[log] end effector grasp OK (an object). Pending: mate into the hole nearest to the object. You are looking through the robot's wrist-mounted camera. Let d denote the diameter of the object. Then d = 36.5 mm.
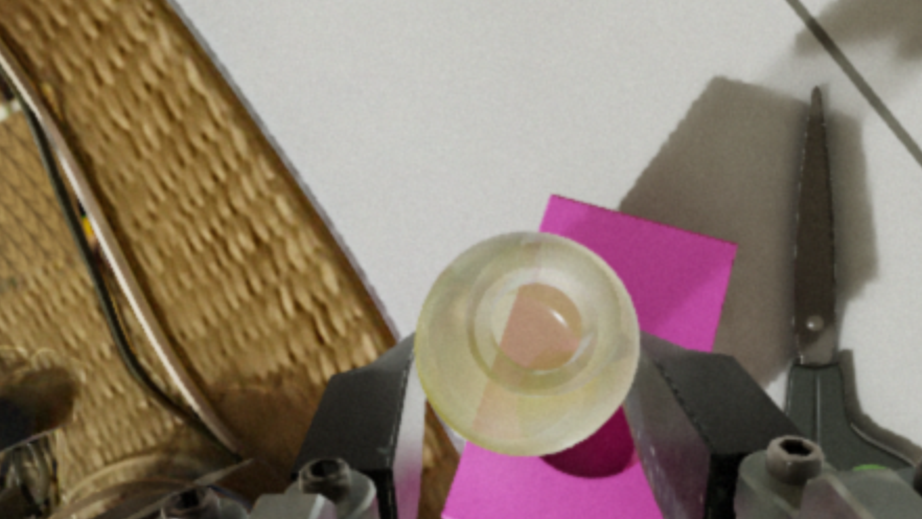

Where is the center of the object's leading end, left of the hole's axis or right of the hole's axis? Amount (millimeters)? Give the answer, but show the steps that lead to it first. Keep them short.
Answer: Leading end at (509, 367), hole at (588, 405)
Gap along the axis ≈ 6.0 mm
Pushed straight in, it lands at (508, 373)
Its miss has a component of 85.9 px left
Scale that way ≈ 3.86 px/mm
Offset = 85.9 / 3.86 = 22.3 mm
=> Left, 22.3 mm
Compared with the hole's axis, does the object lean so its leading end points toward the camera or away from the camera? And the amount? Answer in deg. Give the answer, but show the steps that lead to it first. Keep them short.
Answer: If it were straight, the object would be seen about 16° from end-on
It's seen about 4° from end-on
Its tail end leans 16 - 4 = 12° toward the camera, so its leading end points away from the camera
=> Away, 12°
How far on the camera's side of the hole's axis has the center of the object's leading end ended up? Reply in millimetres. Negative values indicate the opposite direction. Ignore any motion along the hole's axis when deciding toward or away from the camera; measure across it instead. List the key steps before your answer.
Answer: Leading end at (509, 367), hole at (588, 405)
Gap along the axis ≈ 6.0 mm
Pushed straight in, it lands at (508, 373)
Its miss has a component of 7.5 px away from the camera
Scale that way ≈ 3.69 px/mm
Offset = 7.5 / 3.69 = 2.0 mm
=> -2.0
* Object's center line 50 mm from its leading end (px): (520, 350)
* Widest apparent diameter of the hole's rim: 148 px
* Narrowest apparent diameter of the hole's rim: 139 px
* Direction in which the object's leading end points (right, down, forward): [0.04, 0.08, 1.00]
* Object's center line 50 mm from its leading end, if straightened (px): (514, 290)
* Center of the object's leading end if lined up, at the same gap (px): (591, 400)
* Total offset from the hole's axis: 22.4 mm
